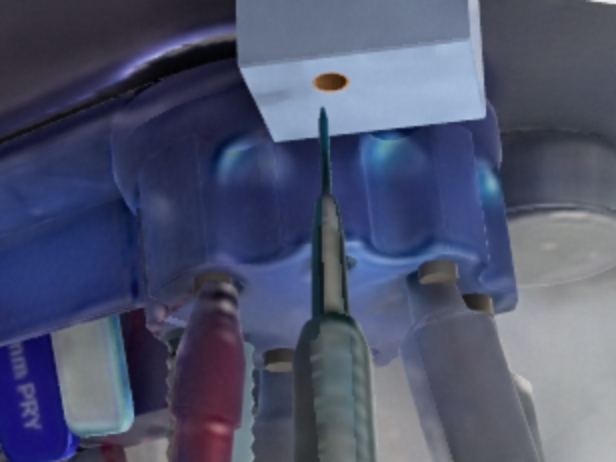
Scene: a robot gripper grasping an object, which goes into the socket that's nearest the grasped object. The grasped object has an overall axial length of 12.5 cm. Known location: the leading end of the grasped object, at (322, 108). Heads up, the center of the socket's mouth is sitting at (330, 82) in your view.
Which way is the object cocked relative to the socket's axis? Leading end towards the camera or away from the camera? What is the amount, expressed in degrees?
away, 15°

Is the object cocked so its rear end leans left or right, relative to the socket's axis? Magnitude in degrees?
0°

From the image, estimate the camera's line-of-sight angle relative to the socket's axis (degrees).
63°

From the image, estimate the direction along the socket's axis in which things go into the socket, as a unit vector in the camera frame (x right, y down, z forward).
[-0.04, -0.97, 0.24]

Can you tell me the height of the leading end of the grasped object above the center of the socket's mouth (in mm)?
4.8 mm

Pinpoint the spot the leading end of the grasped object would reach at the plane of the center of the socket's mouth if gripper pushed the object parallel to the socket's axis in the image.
(321, 80)

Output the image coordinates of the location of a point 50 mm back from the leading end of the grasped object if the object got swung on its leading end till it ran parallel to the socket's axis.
(335, 411)
